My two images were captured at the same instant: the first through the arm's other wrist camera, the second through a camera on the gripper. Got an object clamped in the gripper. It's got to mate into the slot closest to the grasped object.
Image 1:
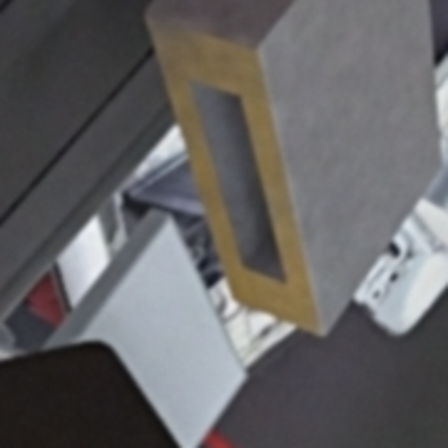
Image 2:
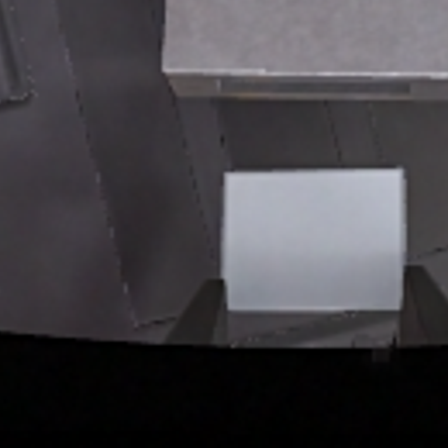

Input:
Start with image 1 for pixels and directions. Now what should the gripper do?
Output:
Twist the object 7.0 degrees clockwise, as seen from its back end. Move the object 4 mm left and 2 mm farther from the camera. Then slide it straight in.
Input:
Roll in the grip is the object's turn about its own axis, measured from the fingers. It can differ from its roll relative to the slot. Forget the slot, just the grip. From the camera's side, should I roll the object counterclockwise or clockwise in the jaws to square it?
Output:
clockwise
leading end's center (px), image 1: [203, 297]
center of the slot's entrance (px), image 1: [241, 189]
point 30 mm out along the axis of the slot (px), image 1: [89, 388]
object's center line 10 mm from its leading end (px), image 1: [151, 367]
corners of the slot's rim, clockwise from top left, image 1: [188, 79], [240, 95], [287, 284], [242, 267]
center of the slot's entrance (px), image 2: [315, 87]
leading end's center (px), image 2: [314, 171]
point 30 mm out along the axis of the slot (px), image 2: [312, 275]
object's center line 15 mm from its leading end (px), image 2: [313, 270]
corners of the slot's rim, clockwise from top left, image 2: [215, 80], [415, 83], [410, 94], [219, 91]
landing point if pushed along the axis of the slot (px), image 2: [315, 79]
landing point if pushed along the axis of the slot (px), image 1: [274, 201]
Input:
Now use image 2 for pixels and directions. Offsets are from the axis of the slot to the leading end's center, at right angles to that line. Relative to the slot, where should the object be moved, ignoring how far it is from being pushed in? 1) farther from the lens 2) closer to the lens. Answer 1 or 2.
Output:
1
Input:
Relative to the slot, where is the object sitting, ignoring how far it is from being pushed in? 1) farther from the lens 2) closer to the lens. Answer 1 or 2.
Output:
2
